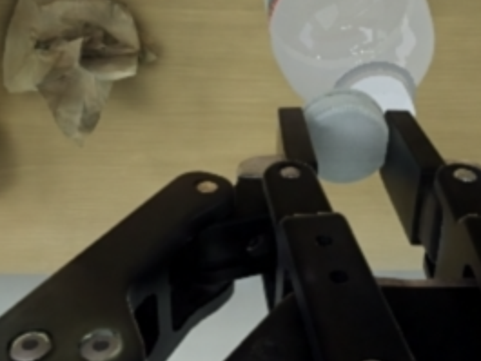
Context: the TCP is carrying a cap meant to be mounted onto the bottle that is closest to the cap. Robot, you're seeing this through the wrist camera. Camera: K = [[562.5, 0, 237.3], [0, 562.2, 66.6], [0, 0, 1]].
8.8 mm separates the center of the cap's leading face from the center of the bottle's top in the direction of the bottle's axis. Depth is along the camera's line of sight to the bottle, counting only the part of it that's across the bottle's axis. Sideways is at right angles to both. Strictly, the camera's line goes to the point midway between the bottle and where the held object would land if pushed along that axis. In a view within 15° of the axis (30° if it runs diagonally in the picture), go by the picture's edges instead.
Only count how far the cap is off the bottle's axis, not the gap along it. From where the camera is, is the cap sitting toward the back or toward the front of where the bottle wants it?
front
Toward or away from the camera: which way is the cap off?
Toward the camera
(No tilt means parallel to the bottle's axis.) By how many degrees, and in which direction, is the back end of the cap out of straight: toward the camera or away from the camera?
11°, toward the camera
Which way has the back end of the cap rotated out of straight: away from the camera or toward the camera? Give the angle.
Toward the camera, 11°
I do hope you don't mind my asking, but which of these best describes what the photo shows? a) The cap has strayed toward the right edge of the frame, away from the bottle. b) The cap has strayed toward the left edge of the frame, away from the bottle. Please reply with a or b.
b
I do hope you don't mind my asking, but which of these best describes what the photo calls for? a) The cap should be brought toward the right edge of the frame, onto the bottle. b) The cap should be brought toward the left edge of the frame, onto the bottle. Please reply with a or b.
a
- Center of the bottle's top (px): (380, 119)
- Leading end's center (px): (339, 127)
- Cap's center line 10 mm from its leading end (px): (344, 145)
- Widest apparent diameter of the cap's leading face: 92 px
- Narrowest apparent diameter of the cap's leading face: 77 px
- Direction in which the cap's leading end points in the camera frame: [0.02, -0.43, 0.90]
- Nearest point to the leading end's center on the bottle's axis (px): (387, 137)
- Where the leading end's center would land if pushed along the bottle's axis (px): (334, 108)
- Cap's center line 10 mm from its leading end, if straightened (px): (345, 150)
